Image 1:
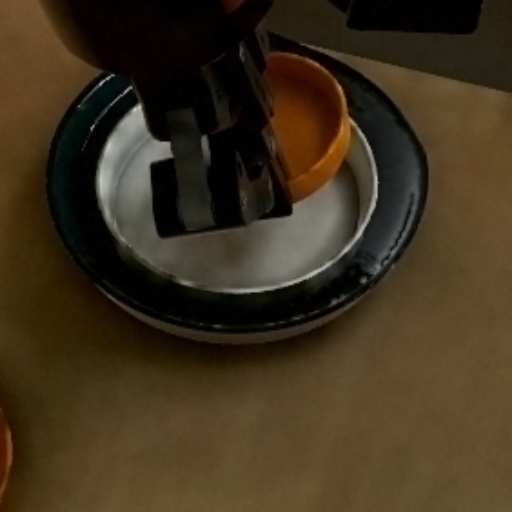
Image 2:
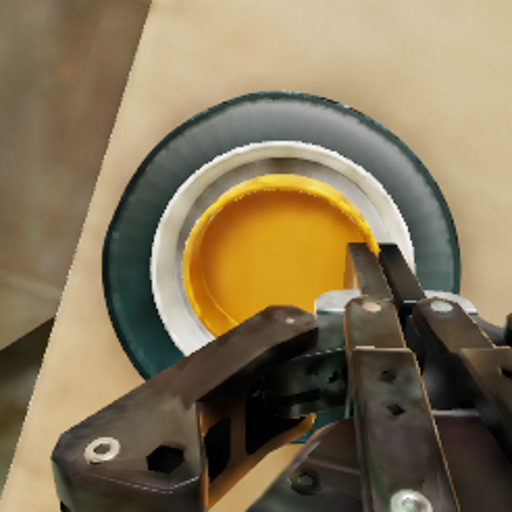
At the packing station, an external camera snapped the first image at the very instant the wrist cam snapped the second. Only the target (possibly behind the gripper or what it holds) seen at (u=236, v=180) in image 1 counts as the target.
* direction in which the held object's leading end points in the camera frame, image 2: [0.08, -0.33, 0.94]
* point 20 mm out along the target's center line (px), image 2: [277, 287]

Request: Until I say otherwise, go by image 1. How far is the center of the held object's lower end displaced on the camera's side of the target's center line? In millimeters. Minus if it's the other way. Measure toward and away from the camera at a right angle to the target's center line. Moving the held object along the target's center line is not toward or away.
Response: 2

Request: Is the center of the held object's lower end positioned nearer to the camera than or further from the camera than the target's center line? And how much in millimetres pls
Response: nearer, 2 mm
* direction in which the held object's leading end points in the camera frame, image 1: [0.23, 0.61, 0.76]
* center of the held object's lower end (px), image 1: [264, 143]

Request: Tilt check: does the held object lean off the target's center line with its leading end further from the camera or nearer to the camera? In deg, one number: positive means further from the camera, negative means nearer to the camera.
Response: -1.2
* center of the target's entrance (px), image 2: [280, 273]
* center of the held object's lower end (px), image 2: [284, 262]
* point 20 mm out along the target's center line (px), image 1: [237, 144]
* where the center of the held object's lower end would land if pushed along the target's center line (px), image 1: [263, 185]
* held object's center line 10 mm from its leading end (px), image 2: [281, 276]
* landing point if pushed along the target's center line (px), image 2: [287, 249]

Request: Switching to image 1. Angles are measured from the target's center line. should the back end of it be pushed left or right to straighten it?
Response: right
